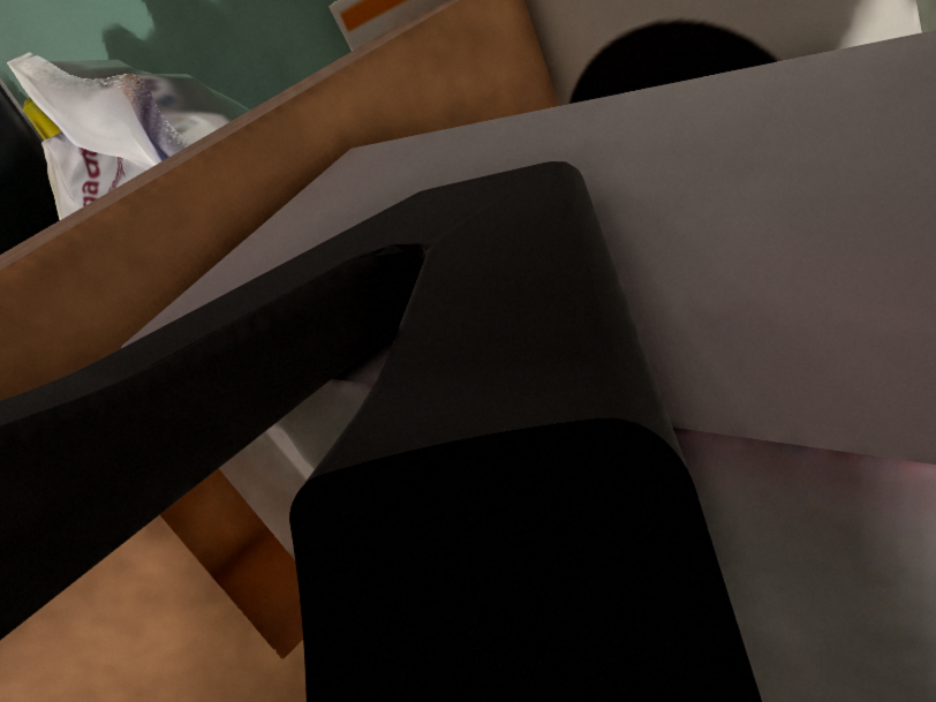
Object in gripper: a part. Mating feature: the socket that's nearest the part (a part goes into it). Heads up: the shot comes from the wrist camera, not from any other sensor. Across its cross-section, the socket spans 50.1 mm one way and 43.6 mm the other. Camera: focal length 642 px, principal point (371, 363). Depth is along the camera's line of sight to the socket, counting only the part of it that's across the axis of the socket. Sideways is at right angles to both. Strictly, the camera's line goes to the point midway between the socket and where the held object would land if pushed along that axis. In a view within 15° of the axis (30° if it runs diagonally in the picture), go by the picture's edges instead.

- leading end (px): (344, 382)
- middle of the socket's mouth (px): (309, 449)
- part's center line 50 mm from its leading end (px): (748, 423)
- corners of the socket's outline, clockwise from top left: (74, 414), (338, 226), (467, 472), (282, 660)
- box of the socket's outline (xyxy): [74, 226, 467, 660]
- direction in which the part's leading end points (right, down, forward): [-0.71, -0.05, 0.70]
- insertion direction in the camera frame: [-0.55, -0.14, 0.82]
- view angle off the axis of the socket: 32.3°
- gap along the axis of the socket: 7.2 mm
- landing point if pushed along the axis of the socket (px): (319, 374)
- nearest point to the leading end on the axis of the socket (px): (333, 461)

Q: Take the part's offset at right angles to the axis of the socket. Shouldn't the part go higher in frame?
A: No

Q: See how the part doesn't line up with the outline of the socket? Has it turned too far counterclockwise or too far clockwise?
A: counterclockwise

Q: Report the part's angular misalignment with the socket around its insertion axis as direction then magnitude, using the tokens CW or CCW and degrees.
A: CCW 3.0

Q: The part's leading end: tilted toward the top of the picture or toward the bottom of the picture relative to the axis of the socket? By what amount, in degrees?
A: down, 9.1°

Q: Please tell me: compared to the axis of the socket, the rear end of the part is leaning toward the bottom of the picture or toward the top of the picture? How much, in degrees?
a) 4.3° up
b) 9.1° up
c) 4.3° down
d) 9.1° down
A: b

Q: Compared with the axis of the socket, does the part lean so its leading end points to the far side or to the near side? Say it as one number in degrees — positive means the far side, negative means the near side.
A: -9.0

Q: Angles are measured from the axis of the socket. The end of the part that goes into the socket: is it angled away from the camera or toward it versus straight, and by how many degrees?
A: Toward the camera, 9.0°
